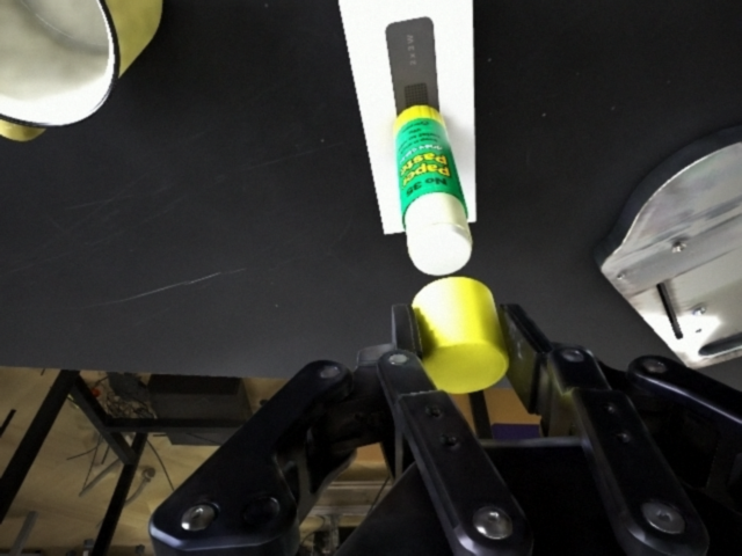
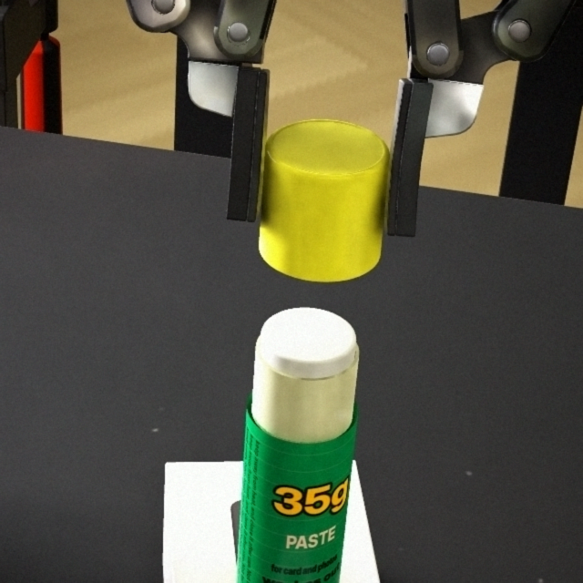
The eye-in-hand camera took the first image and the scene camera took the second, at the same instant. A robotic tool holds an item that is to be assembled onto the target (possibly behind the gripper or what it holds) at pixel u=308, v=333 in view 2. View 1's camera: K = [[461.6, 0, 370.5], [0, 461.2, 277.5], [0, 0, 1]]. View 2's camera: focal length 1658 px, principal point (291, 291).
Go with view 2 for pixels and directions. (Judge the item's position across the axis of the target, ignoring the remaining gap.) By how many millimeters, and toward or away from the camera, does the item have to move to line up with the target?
1 mm away from the camera.
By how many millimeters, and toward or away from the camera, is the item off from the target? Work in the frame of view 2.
1 mm toward the camera.
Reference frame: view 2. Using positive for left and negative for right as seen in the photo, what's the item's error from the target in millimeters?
-1 mm
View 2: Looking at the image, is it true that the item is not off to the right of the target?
No
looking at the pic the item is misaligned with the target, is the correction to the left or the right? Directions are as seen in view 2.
to the left
